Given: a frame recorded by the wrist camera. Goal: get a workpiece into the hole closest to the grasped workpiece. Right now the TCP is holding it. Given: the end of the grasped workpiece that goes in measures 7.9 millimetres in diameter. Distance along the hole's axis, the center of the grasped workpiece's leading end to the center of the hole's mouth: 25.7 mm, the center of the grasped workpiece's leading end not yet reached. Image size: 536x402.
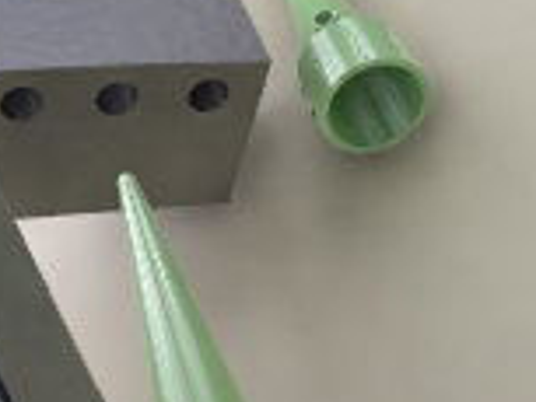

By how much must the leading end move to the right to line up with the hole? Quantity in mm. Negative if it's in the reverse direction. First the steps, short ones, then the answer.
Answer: Leading end at x=125, y=176, hole at x=117, y=99
Gap along the axis ≈ 25.7 mm
Pushed straight in, it lands at x=103, y=98
Its miss has a component of 13.2 px to the left
Scale that way ≈ 4.27 px/mm
Offset = 13.2 / 4.27 = 3.1 mm
Final answer: 3.1
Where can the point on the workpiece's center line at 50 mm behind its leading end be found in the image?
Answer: x=187, y=371
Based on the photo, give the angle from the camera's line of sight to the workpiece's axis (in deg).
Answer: 49 degrees
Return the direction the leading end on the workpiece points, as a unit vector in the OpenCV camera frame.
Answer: [-0.28, -0.79, 0.55]
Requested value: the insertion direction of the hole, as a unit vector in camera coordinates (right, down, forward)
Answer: [-0.25, -0.79, 0.56]
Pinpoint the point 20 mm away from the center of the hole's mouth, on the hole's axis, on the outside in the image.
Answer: x=134, y=158
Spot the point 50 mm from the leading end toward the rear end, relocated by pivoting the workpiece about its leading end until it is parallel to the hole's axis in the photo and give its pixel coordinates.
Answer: x=181, y=372
